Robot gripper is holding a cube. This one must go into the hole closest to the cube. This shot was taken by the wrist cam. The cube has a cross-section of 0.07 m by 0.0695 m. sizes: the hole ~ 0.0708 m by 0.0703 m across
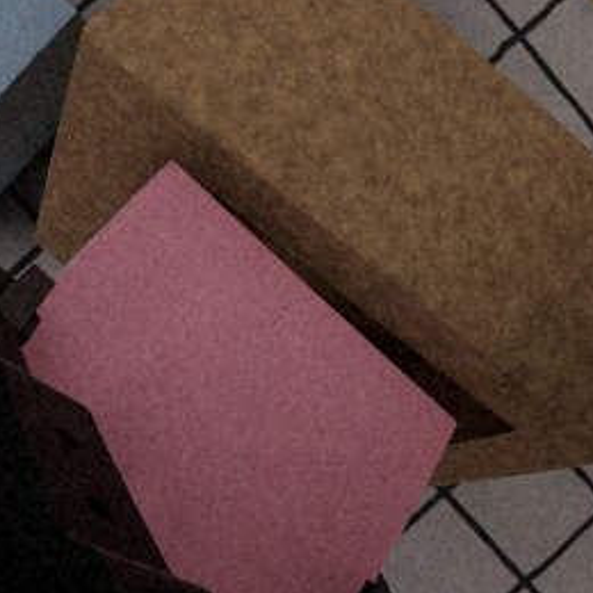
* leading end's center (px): (235, 337)
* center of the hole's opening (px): (298, 356)
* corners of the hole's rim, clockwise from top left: (210, 190), (517, 430), (355, 462), (134, 295)
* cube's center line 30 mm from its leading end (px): (152, 452)
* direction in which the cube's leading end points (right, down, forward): [0.50, -0.65, 0.57]
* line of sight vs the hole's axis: 68.6°
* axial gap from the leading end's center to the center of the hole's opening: 0.006 m
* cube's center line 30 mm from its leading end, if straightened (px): (151, 454)
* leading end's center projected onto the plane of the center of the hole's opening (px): (250, 316)
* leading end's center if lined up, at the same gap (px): (283, 377)

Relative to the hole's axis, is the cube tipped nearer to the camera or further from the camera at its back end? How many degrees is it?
nearer, 4.8°

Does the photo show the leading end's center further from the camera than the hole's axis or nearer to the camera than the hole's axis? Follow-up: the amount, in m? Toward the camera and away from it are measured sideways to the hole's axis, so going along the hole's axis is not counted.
nearer, 0.004 m

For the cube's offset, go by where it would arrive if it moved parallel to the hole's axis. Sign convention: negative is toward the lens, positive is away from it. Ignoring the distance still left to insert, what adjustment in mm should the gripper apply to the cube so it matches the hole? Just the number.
4

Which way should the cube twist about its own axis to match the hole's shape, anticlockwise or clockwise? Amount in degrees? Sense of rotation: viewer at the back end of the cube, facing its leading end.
anticlockwise, 7.7°

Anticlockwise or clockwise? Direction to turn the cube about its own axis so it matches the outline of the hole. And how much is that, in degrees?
anticlockwise, 7.7°
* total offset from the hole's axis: 0.014 m
